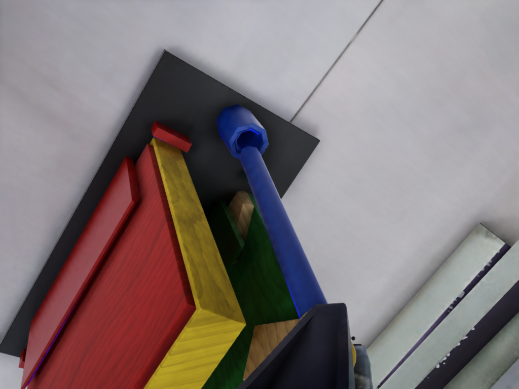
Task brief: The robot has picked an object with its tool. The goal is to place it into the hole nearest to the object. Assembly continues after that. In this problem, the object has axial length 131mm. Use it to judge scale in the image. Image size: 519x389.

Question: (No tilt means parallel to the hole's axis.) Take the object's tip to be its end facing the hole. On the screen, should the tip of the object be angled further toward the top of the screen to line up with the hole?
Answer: No
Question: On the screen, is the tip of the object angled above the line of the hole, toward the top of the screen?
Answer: Yes
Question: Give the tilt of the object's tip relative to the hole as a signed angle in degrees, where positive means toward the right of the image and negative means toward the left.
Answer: +4°
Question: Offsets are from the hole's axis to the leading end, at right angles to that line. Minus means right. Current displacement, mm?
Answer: 1.2 mm
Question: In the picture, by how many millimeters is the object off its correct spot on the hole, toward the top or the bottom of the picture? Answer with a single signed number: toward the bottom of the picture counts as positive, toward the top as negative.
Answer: +3.2 mm
